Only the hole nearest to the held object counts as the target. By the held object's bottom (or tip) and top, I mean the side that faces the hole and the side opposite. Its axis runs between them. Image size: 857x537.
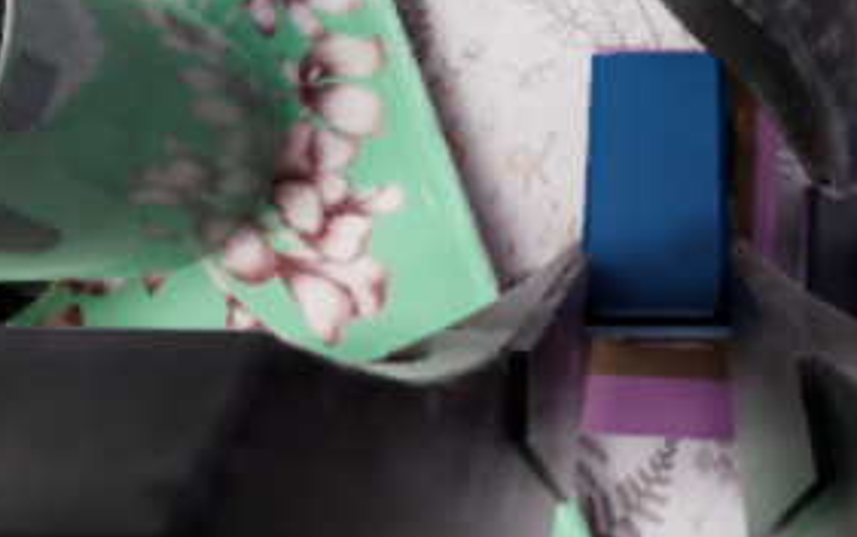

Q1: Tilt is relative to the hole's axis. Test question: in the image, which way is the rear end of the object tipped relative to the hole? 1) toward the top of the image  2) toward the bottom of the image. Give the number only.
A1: 1
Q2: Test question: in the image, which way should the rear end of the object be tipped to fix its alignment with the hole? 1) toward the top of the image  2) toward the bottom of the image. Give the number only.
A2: 2
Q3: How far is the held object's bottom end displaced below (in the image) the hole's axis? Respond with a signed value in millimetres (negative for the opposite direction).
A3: -1
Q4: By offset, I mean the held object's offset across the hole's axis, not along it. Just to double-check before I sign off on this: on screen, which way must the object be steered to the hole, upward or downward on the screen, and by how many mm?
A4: Downward, 1 mm
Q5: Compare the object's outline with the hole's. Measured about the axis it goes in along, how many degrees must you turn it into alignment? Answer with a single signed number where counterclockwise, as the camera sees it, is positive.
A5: -2 degrees
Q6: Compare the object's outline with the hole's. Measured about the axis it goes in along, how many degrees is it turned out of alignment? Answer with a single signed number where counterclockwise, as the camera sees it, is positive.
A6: +2 degrees
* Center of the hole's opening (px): (674, 219)
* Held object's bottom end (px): (659, 209)
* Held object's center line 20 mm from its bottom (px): (657, 179)
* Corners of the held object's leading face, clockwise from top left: (601, 94), (721, 94), (726, 339), (590, 338)
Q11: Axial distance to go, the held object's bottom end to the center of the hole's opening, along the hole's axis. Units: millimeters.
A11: Can't tell exactly from nearly end-on: probably 0 to 12 mm. A look from the side would settle it.
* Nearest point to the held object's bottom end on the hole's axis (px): (674, 214)
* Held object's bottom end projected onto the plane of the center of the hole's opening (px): (660, 214)
